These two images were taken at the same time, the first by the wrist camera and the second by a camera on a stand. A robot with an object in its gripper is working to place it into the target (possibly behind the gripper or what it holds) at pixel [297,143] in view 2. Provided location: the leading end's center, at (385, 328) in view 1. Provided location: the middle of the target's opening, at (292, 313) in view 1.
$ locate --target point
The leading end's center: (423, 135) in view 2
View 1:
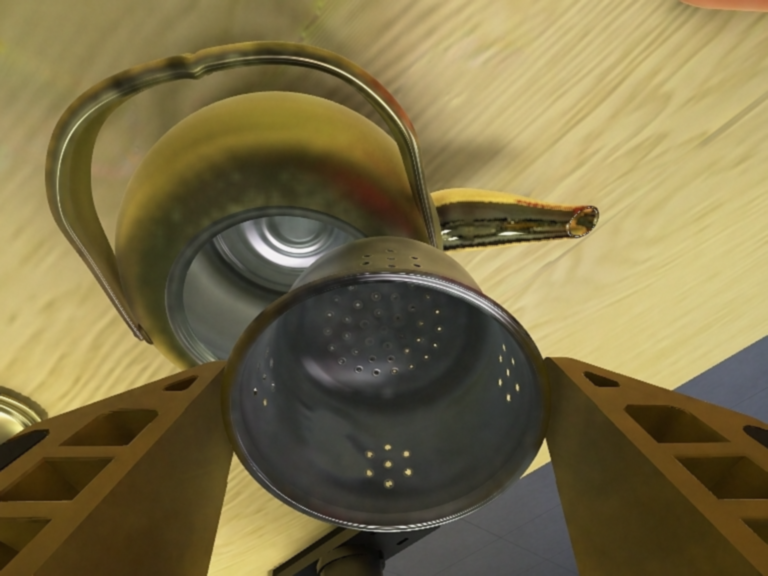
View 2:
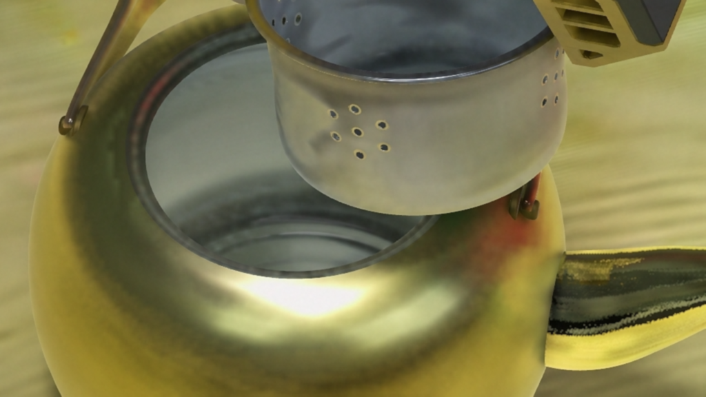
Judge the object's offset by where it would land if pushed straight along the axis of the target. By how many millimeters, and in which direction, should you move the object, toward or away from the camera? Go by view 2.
10.7 mm away from the camera
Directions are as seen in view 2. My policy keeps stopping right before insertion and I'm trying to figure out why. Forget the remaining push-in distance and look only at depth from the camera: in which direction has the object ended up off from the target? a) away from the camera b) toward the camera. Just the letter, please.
b
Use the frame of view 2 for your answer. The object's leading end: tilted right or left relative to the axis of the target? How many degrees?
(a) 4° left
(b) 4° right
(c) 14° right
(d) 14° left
b
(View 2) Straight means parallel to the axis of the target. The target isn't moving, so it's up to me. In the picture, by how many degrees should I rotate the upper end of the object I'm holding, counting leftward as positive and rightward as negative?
-4°
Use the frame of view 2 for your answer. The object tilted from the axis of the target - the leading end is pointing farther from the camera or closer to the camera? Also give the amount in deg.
Closer, 12°
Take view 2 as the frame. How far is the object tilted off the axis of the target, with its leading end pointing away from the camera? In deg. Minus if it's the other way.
-12
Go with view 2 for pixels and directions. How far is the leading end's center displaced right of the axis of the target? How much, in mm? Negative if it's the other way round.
29.0
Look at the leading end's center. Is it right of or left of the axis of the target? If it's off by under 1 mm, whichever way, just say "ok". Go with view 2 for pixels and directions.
Right
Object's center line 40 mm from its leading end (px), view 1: (387, 414)
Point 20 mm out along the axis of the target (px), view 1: (289, 351)
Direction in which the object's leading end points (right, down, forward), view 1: [-0.01, -0.40, 0.92]
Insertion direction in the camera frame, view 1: [-0.16, -0.53, 0.83]
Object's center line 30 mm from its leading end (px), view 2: (416, 27)
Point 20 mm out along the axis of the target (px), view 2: (296, 86)
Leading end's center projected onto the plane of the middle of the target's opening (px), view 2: (422, 180)
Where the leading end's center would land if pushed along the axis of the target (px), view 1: (378, 301)
